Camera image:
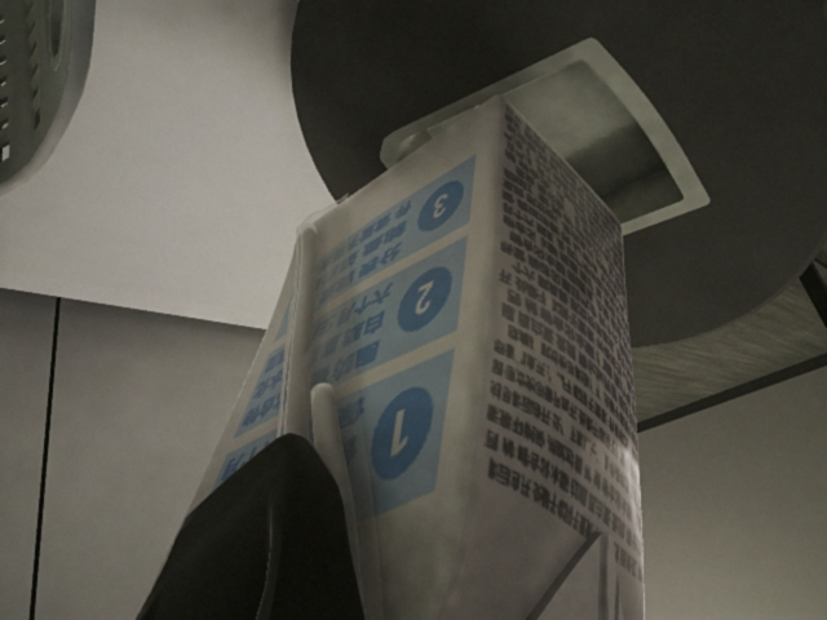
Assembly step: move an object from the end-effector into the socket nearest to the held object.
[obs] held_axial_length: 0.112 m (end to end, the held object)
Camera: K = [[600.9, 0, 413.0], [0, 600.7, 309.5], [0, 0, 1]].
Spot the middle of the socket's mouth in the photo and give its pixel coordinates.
(521, 176)

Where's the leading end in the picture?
(448, 220)

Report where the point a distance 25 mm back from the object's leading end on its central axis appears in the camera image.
(432, 292)

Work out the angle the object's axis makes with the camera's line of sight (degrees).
37

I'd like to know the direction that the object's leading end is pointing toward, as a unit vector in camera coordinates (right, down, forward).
[0.17, -0.70, 0.69]

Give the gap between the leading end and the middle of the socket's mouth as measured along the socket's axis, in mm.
27

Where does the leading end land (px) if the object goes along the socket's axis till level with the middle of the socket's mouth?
(490, 154)

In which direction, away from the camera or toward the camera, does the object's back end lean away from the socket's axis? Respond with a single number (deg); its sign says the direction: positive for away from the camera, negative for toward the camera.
-13

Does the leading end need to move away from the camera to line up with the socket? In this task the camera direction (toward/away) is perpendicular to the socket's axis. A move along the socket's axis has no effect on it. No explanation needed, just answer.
yes

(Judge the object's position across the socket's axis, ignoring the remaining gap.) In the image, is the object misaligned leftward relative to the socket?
Yes

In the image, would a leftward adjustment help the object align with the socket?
No

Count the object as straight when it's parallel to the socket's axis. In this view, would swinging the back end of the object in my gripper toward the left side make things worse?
No
